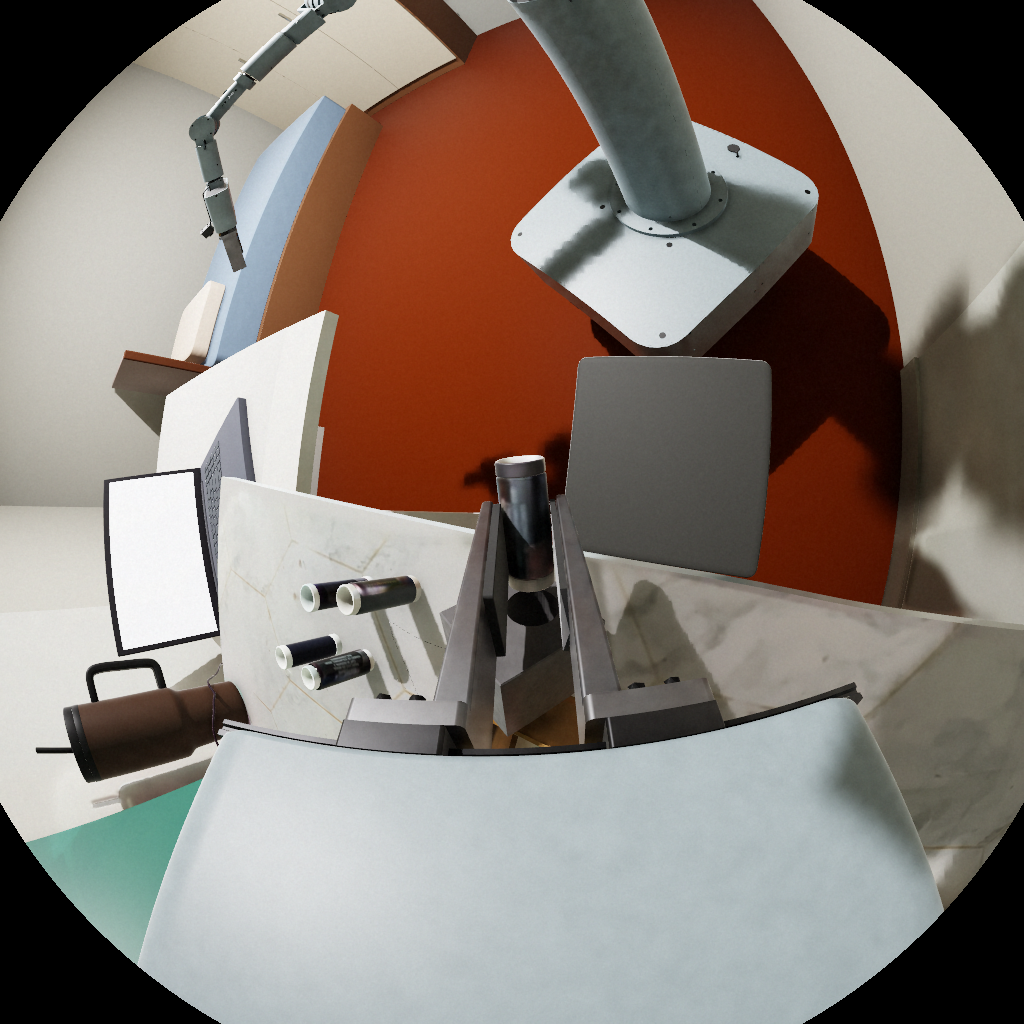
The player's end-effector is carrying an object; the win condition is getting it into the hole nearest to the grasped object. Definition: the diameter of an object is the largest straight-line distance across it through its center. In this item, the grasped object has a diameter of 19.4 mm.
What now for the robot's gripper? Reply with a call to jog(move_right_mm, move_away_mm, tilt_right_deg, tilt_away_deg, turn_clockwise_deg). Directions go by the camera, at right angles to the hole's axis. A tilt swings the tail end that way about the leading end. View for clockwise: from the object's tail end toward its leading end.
jog(-0.1, -2.7, 3, -16, 0)
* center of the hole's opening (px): (532, 606)
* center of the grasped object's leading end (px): (531, 582)
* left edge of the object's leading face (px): (508, 584)
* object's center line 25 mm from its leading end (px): (526, 525)
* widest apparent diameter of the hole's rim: 53 px
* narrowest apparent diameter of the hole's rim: 37 px
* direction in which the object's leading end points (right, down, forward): [0.11, 0.96, 0.27]
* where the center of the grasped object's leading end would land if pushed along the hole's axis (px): (532, 602)
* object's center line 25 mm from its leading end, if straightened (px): (530, 533)
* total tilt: 16°
